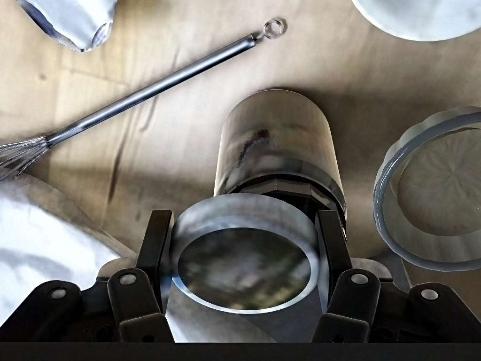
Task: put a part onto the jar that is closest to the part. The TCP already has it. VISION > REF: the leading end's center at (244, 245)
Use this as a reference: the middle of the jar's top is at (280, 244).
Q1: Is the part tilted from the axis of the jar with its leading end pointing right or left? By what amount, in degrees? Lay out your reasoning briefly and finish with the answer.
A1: Leading end at (244, 245)
10 mm back along its center line: (243, 267)
If it were straight, that would be at (244, 263)
The difference has a component of 0.3 px left
At about 2.87 px/mm, that's 0.3 / 2.87 = 0.1 mm
Its rear end leans asin(0.1 / 10) = 1° that way, so its leading end points right
Answer: 1° right

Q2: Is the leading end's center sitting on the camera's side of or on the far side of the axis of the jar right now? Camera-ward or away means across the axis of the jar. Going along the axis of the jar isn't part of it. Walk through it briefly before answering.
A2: Leading end at (244, 245), jar at (280, 244)
Gap along the axis ≈ 6.4 mm
Pushed straight on, it lands at (245, 234)
Its miss has a component of 10.1 px towards the camera
Scale that way ≈ 2.15 px/mm
Offset = 10.1 / 2.15 = 4.7 mm
Answer: camera's side

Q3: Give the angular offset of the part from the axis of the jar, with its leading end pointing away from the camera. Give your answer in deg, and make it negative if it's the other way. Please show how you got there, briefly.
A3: If it were straight, the part would be seen about 38° from end-on
It's seen about 50° from end-on
Its rear end leans 50 - 38 = 12° away from the camera, so its leading end points towards the camera
Answer: -12

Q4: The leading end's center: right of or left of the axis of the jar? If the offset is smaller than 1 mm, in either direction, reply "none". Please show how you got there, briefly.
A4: Leading end at (244, 245), jar at (280, 244)
Gap along the axis ≈ 6.4 mm
Pushed straight on, it lands at (245, 234)
Its miss has a component of 35.5 px left
Scale that way ≈ 2.68 px/mm
Offset = 35.5 / 2.68 = 13.2 mm
Answer: left

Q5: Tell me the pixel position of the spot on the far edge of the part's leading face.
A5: (246, 290)

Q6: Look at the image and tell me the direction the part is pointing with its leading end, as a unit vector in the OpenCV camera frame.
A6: [0.04, -0.69, 0.72]
